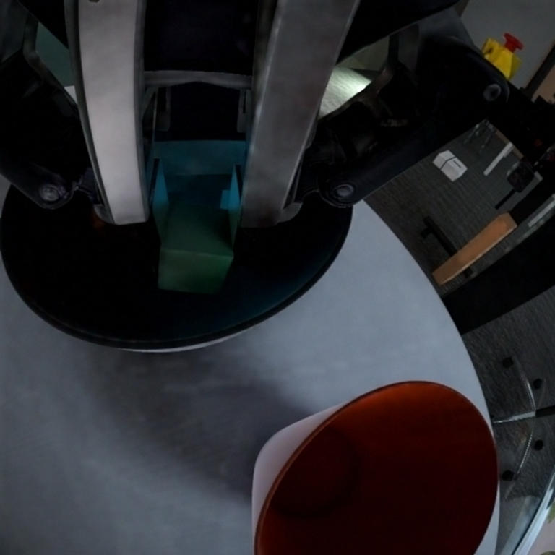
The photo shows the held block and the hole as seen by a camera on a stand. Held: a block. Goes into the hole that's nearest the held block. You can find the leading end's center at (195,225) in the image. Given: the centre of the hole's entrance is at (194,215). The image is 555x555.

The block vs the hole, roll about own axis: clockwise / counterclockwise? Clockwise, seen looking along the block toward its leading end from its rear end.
clockwise

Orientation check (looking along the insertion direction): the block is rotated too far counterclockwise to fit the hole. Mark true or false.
False

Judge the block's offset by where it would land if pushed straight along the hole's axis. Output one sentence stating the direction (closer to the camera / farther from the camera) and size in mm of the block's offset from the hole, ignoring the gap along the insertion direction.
The block is 2 mm farther from the camera.

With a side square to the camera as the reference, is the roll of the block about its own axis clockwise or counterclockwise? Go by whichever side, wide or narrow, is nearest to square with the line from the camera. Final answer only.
clockwise
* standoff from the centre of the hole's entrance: 5 mm
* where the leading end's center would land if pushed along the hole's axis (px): (194,217)
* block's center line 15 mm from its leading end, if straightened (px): (198,255)

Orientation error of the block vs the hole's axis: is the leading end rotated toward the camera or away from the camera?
away

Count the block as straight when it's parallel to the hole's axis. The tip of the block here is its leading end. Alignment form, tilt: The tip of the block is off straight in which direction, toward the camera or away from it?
The tip is off straight by 7° away from the camera.

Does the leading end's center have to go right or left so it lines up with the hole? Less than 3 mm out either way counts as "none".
none

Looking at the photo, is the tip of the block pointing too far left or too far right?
It's pointing too far right.
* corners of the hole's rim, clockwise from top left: (158,193), (231,189), (223,233), (163,237)
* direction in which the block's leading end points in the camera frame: [-0.13, -0.83, 0.54]

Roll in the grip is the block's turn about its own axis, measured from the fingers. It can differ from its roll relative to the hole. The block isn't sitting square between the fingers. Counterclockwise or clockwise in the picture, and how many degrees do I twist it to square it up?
Counterclockwise, 10°
